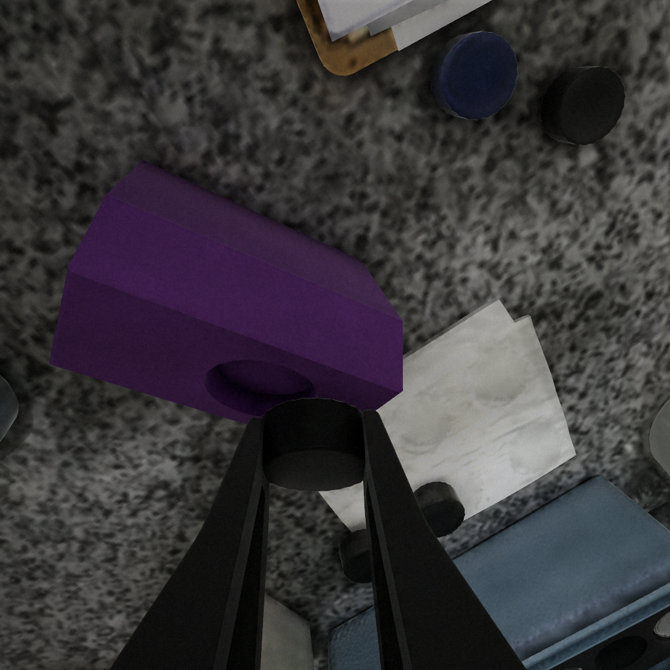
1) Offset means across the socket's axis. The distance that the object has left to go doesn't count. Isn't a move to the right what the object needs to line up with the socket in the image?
No
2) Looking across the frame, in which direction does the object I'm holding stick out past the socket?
To the right.
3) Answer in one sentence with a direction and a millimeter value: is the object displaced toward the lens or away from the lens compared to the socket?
It is displaced 10.1 mm toward the lens.
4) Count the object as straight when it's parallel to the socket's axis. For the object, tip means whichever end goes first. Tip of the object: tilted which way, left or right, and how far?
7° to the left
